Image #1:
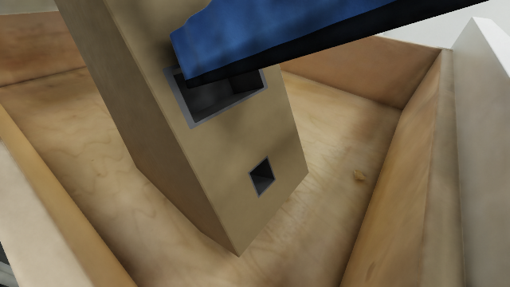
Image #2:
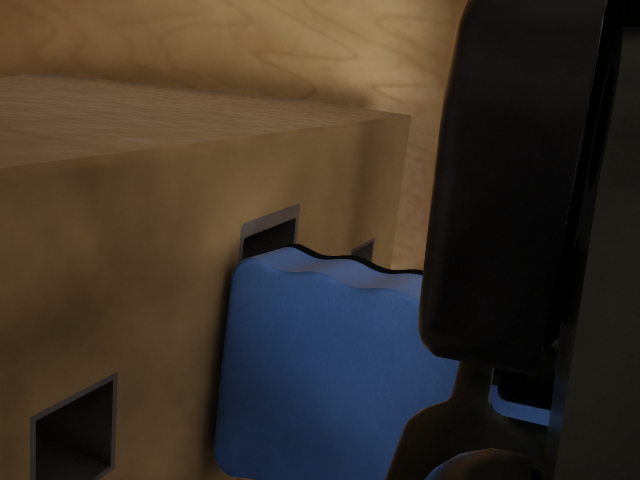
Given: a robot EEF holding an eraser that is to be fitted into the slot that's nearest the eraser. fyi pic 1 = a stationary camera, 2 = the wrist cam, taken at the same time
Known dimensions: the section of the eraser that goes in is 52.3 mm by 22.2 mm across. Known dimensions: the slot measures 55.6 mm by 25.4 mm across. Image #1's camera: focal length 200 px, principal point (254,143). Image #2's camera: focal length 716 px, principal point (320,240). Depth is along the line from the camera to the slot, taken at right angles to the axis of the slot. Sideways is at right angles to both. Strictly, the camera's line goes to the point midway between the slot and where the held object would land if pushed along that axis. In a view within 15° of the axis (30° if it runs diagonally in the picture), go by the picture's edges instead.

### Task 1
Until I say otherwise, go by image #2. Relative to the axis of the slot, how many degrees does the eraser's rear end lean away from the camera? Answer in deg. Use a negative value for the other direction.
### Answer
1
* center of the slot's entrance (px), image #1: (226,80)
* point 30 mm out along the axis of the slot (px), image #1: (267,67)
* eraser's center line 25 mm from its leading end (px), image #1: (253,41)

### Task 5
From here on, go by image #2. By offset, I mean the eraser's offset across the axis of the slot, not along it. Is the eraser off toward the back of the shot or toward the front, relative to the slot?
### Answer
Toward the front

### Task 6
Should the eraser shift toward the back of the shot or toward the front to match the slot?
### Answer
Toward the back
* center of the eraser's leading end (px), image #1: (219,56)
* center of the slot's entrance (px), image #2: (262,332)
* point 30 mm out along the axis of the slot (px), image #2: (371,364)
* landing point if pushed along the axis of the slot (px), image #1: (216,58)
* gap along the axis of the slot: 2 mm

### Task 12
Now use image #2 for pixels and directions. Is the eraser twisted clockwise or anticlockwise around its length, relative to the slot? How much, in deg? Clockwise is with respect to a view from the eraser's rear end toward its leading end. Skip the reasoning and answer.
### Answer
5 degrees clockwise
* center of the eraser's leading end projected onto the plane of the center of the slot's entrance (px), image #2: (236,349)
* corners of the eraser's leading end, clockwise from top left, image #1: (167,36), (244,30), (255,70), (187,89)

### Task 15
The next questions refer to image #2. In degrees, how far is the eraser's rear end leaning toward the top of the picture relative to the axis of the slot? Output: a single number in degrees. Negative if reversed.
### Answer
1

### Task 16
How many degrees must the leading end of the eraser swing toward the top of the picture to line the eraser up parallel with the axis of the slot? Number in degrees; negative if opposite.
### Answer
1
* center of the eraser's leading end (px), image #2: (244,351)
